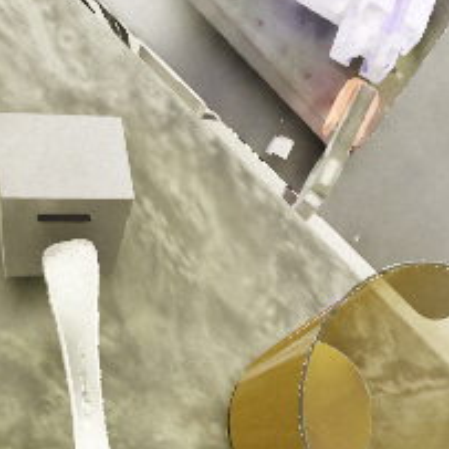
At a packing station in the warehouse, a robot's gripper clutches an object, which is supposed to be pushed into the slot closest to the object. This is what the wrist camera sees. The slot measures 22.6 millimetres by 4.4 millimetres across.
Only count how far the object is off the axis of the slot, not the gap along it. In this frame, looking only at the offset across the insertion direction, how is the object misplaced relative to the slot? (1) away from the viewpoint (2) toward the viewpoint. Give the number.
2
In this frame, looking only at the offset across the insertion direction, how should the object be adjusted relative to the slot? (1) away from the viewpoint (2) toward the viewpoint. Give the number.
1
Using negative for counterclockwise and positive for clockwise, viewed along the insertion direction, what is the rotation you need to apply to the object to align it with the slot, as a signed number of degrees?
+14°
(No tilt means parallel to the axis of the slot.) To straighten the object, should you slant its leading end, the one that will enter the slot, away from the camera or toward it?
toward
